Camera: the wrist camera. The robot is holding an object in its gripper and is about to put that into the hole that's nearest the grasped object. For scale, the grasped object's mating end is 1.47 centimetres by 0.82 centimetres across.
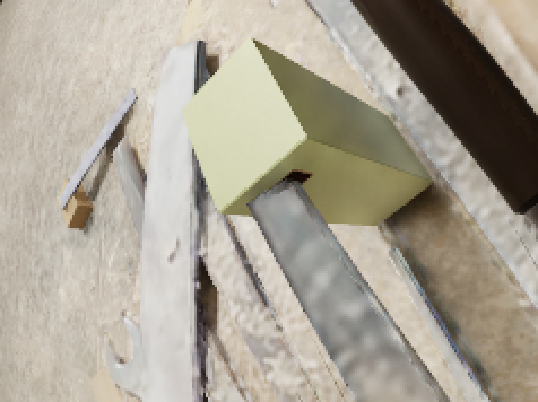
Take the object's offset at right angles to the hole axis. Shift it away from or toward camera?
Away

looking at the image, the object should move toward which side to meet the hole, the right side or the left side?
the right side

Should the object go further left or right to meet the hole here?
right

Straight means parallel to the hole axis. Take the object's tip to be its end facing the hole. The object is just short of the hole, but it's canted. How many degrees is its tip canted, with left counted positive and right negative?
+5°

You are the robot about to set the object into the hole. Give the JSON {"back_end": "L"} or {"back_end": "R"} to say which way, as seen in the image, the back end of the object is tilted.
{"back_end": "R"}

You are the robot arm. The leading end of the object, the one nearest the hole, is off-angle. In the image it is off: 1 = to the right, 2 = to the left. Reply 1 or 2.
2

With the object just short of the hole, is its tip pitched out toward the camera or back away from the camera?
Out toward the camera

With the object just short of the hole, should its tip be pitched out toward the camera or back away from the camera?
Back away from the camera

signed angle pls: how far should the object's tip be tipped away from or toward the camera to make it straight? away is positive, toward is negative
+2°

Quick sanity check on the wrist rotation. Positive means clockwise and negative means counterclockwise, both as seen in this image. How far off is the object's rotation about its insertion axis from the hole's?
10°

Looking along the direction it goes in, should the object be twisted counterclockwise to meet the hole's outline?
Yes.
